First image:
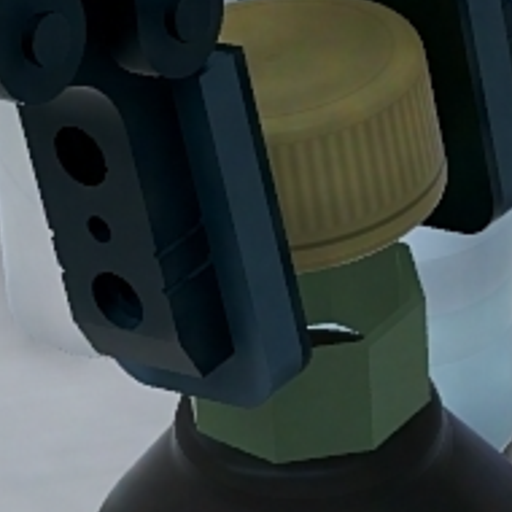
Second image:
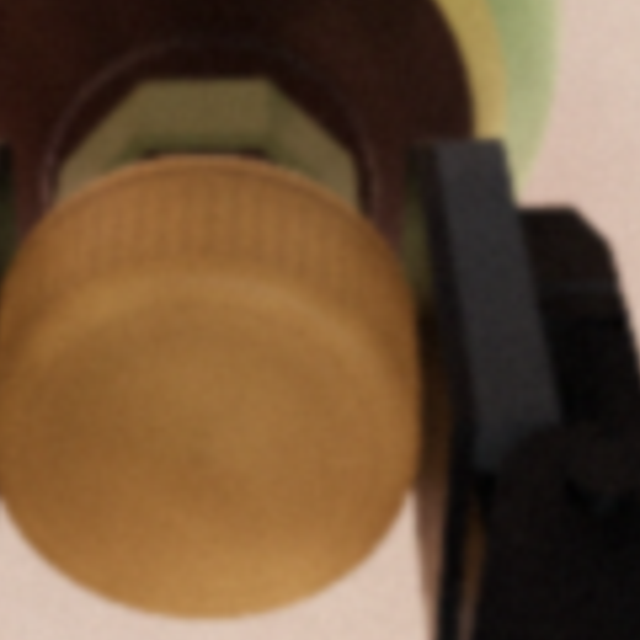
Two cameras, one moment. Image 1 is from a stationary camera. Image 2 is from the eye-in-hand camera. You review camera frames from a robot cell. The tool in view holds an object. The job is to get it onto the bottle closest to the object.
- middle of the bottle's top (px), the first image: [301, 286]
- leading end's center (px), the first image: [293, 199]
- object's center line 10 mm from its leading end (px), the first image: [280, 113]
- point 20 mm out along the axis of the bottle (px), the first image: [291, 124]
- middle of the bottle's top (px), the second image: [205, 275]
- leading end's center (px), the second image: [203, 335]
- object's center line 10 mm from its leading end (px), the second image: [201, 406]
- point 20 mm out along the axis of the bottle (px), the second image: [202, 385]
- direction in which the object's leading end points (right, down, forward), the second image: [0.12, -0.50, 0.86]
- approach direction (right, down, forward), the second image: [0.12, -0.40, 0.91]
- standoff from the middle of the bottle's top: 10.7 mm
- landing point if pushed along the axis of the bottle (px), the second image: [205, 279]
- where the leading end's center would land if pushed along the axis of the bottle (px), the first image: [298, 285]

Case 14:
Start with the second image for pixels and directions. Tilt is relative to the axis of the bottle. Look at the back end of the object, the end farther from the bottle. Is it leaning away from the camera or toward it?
Away

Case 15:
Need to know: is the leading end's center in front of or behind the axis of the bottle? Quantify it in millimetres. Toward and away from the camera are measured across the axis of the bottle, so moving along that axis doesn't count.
0.3 mm behind

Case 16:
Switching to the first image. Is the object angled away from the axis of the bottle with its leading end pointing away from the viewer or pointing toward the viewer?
toward

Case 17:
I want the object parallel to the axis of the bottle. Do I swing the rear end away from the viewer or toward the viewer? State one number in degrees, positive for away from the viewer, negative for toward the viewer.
-4.1

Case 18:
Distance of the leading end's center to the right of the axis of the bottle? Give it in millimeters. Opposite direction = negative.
-0.3
